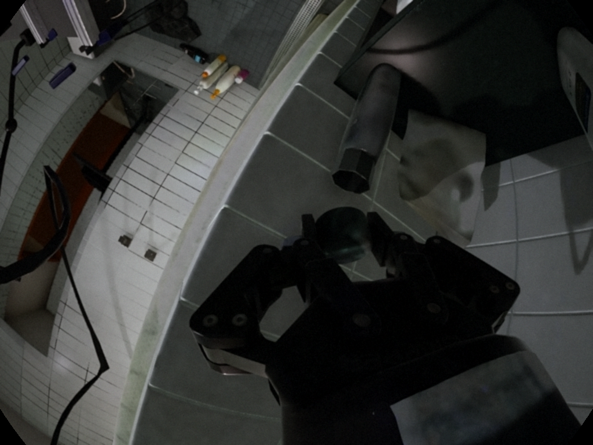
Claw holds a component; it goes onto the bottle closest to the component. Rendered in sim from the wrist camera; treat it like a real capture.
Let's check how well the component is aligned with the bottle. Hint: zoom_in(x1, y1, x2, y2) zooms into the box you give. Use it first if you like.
zoom_in(300, 160, 420, 280)
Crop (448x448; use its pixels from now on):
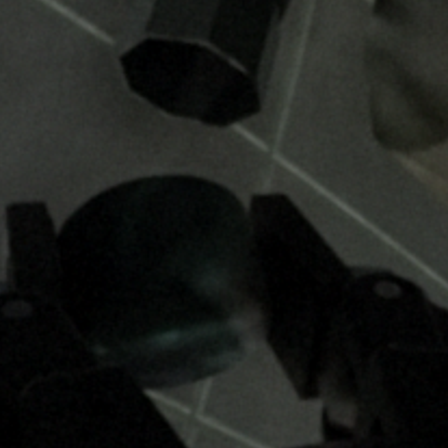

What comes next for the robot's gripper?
Swing the component's rear end 24 deg to the left and 16 deg away from the viewer, pivoting on its leading end. Move the component 2.3 mm to the left. Then push it straight on.

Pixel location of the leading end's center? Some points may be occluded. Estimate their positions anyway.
(151, 232)

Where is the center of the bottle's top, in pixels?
(187, 83)

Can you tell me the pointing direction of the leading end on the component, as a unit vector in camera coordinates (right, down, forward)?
[-0.05, -0.81, 0.58]

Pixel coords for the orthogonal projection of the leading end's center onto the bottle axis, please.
(139, 229)

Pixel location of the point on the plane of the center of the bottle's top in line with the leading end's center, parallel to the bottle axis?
(198, 86)
